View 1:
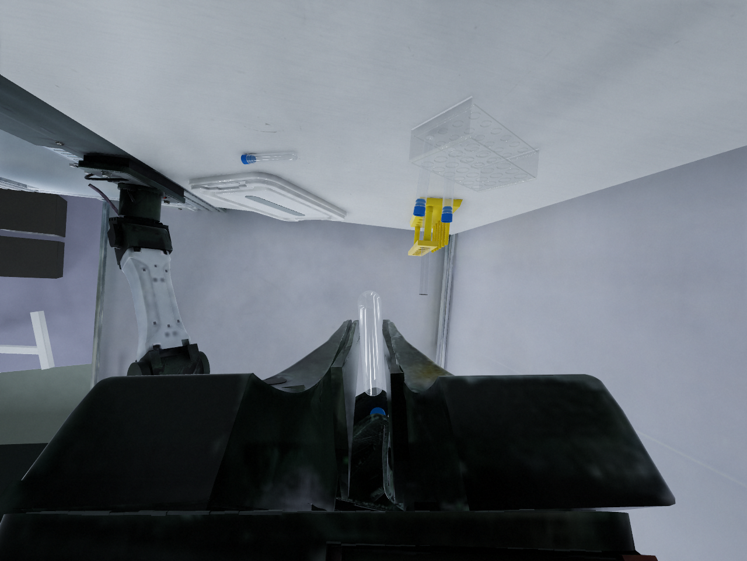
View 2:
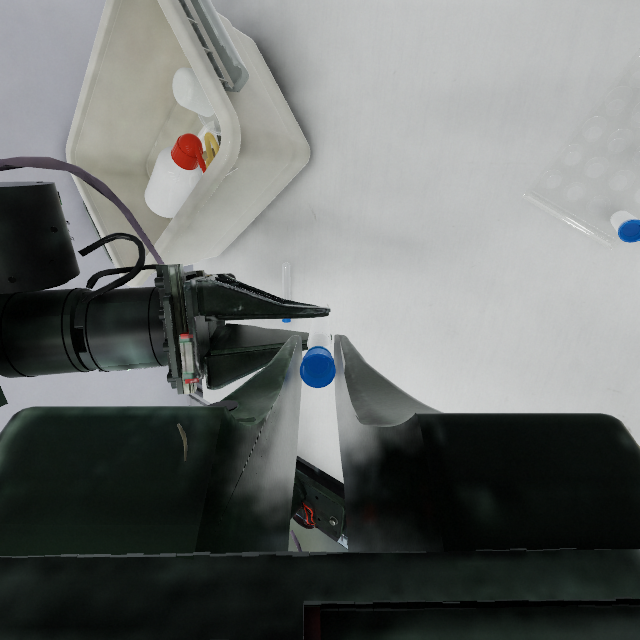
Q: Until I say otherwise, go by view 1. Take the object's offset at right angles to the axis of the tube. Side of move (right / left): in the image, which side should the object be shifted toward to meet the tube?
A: Left
